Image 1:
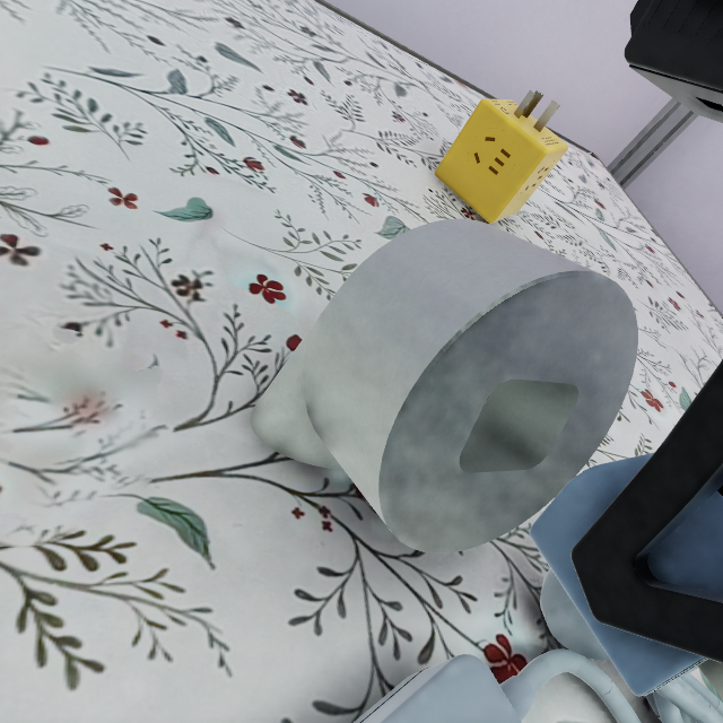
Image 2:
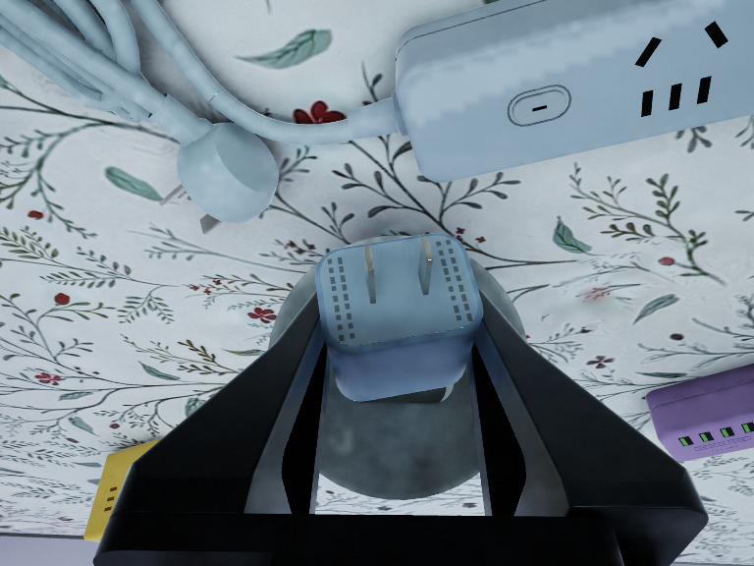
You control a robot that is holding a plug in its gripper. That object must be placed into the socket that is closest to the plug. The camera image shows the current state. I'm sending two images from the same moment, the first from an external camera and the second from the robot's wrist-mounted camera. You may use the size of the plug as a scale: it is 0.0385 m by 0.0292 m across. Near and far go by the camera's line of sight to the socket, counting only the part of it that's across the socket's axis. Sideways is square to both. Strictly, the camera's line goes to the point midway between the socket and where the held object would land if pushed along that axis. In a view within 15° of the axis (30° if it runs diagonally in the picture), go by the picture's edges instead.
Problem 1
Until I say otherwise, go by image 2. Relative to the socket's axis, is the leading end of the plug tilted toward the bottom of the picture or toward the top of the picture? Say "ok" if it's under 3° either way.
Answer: down
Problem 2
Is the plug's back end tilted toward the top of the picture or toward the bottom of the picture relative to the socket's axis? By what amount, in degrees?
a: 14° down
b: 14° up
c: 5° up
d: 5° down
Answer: b
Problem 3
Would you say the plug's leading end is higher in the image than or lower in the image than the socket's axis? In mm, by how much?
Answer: lower, 0.2 mm
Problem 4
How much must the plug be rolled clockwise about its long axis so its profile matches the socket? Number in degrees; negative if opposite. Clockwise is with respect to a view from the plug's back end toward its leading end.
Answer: 11
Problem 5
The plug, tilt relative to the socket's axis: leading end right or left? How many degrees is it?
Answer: left, 1°
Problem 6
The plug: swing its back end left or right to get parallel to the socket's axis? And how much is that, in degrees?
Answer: left, 1°
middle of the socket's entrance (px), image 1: (521, 427)
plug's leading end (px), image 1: (601, 490)
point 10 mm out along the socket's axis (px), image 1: (547, 448)
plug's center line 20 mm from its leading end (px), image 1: (659, 563)
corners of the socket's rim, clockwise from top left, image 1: (497, 377), (586, 385), (541, 468), (450, 474)
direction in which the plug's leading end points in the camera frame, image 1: [-0.38, -0.68, 0.63]
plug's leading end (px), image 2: (396, 349)
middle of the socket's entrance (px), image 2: (397, 359)
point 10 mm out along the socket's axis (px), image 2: (397, 355)
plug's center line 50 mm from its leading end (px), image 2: (397, 264)
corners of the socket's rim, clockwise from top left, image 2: (342, 316), (452, 317), (454, 403), (340, 402)
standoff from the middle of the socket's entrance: 27.7 mm
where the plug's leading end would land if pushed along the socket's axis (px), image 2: (396, 360)
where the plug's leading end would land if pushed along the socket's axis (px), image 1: (522, 427)
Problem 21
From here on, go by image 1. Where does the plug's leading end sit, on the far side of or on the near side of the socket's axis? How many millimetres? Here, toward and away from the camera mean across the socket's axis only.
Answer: far side, 0.2 mm
